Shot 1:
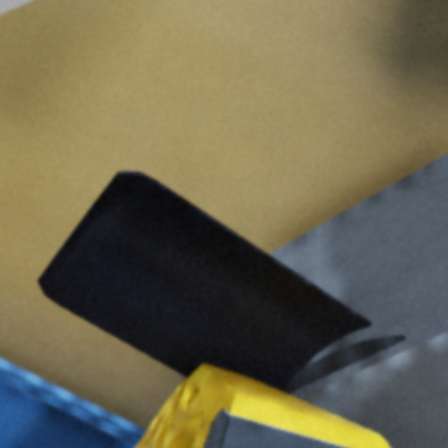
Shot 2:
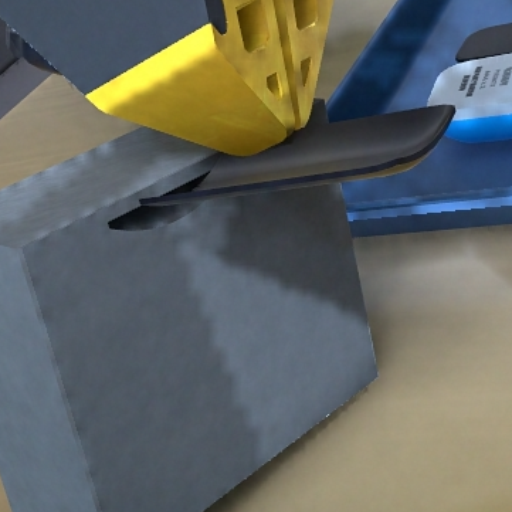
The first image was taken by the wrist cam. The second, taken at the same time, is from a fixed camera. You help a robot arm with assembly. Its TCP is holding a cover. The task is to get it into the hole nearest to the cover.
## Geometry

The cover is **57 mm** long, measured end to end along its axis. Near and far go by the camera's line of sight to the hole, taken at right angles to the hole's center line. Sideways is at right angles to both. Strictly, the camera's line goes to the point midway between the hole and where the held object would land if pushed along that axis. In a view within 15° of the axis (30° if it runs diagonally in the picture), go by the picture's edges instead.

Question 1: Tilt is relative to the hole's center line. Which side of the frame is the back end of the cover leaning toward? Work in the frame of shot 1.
Left

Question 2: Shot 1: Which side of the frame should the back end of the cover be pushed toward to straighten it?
Right

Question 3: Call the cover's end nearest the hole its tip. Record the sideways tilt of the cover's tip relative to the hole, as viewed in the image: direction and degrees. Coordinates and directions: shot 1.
Right, 17°

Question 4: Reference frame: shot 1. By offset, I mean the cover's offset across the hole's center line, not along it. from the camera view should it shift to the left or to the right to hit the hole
to the right

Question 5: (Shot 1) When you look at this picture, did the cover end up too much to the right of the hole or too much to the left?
left

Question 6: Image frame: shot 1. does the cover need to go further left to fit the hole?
no

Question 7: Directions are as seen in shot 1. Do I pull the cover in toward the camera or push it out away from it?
Push it out away from the camera, 5 mm.

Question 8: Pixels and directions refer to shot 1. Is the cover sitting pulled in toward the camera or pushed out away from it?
Pulled in toward the camera, 5 mm.

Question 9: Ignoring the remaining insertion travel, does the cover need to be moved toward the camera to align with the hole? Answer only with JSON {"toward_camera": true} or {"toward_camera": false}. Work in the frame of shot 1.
{"toward_camera": false}
